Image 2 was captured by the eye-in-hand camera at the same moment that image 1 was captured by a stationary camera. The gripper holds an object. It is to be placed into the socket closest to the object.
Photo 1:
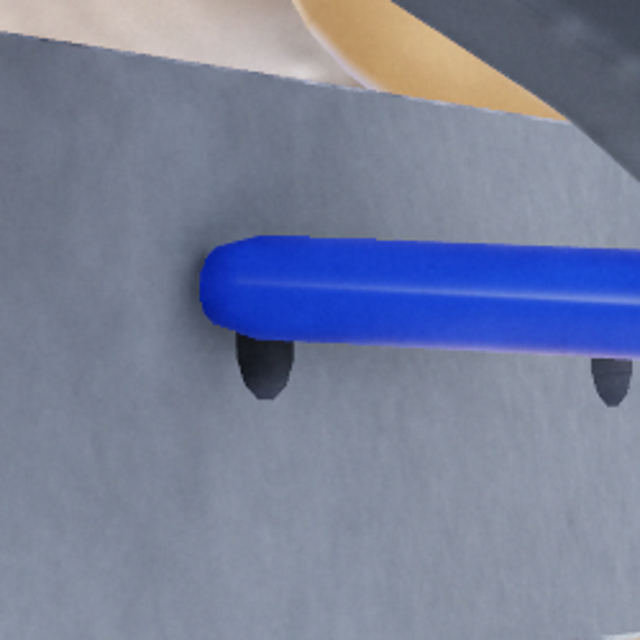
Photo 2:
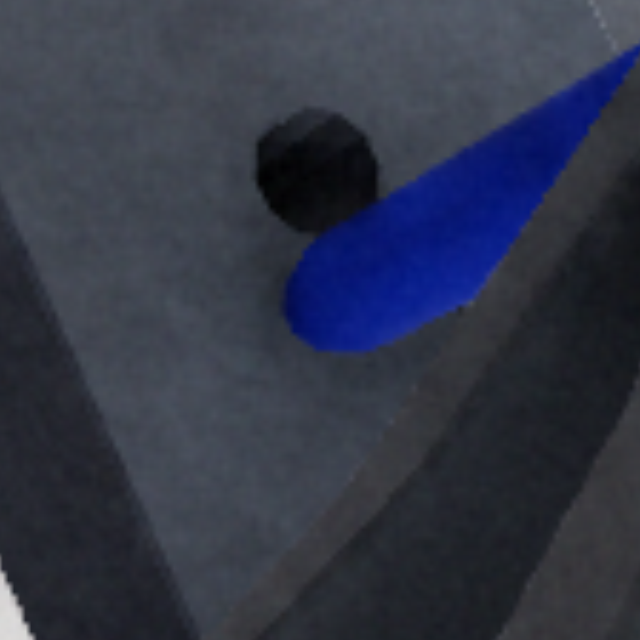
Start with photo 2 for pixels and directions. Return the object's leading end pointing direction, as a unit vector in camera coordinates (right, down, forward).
[-0.42, 0.33, 0.84]
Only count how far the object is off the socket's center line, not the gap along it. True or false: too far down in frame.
True
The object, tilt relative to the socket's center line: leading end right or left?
left
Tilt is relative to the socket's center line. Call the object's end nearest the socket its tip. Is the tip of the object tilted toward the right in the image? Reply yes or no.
no
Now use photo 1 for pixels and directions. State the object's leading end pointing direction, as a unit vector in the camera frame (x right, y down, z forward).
[-0.86, -0.01, 0.52]
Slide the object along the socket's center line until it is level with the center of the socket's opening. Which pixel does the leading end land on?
[209, 285]
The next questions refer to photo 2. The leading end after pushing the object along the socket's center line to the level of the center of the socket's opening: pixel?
[318, 309]
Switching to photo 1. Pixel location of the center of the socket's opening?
[265, 343]
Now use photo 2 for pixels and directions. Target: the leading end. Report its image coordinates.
[324, 306]
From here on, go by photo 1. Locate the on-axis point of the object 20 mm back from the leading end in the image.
[455, 296]
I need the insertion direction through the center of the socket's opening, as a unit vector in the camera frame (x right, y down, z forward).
[-0.86, 0.06, 0.51]
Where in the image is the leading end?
[220, 285]
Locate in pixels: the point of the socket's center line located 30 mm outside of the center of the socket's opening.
[619, 334]
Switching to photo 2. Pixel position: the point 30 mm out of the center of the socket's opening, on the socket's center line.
[524, 27]
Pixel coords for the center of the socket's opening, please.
[317, 171]
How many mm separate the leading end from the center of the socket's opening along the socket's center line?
1.0 mm
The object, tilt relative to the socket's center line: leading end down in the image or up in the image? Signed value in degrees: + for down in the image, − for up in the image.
1
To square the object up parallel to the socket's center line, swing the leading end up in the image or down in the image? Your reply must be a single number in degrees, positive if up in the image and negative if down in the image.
1
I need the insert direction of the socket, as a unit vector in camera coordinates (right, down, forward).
[-0.36, 0.32, 0.88]
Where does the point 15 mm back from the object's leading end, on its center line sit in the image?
[437, 242]
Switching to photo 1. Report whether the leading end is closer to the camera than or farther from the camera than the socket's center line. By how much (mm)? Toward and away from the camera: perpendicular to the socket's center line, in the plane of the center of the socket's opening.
8.0 mm closer
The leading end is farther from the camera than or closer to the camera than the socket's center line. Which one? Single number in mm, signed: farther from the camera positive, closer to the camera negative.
-8.0
